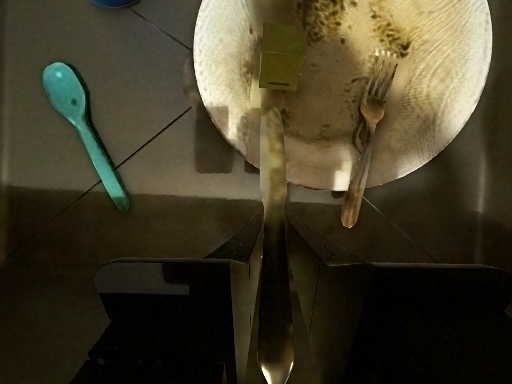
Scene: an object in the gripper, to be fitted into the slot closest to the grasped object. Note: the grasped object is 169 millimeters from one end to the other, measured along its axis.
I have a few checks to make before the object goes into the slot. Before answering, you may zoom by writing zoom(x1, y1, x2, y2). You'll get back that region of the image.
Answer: zoom(200, 60, 310, 170)
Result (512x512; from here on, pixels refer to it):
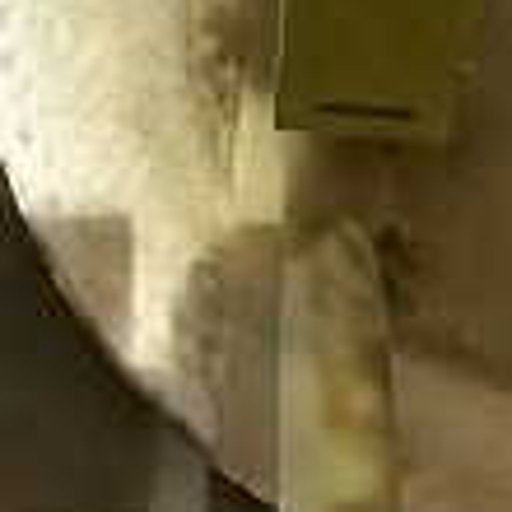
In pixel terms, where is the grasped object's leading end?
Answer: (331, 213)
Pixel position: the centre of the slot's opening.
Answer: (366, 111)
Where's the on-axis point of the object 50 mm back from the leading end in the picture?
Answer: (334, 451)
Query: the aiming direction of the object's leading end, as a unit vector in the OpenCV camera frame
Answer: [0.03, -0.91, 0.41]
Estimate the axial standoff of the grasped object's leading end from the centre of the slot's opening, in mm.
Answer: 24 mm
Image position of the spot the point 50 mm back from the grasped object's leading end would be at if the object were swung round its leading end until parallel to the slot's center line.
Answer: (332, 450)
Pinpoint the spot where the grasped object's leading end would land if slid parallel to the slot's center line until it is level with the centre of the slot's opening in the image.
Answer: (331, 121)
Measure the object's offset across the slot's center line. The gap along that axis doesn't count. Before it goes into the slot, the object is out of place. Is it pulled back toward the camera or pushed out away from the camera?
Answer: Pushed out
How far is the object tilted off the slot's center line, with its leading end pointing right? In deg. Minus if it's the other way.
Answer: 0
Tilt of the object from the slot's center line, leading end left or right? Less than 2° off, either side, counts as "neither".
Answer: neither
